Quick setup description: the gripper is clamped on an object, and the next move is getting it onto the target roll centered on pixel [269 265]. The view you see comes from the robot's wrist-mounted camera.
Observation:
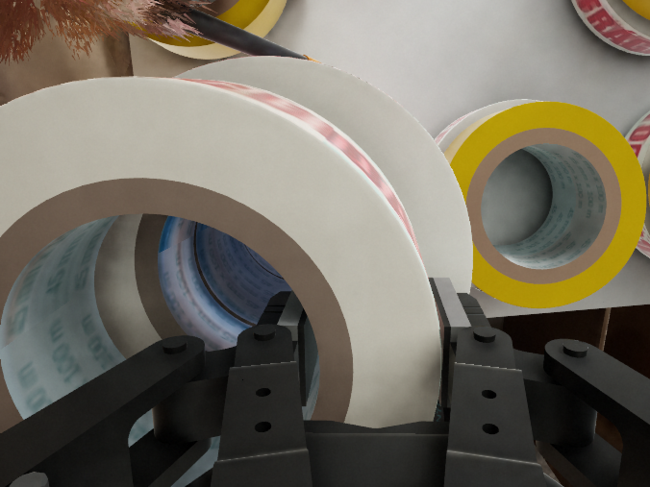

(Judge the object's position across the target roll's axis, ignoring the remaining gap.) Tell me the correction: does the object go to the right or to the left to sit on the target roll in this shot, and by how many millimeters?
To the right, 16.2 millimeters

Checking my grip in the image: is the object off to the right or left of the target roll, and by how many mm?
Left, 16.2 mm

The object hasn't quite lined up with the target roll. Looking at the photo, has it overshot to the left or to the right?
It has overshot to the left.

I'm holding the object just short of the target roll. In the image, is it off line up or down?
down

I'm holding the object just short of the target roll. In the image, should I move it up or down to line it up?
up

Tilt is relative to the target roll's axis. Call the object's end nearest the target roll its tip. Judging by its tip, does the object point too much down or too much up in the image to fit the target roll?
up

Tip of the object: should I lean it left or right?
Left.
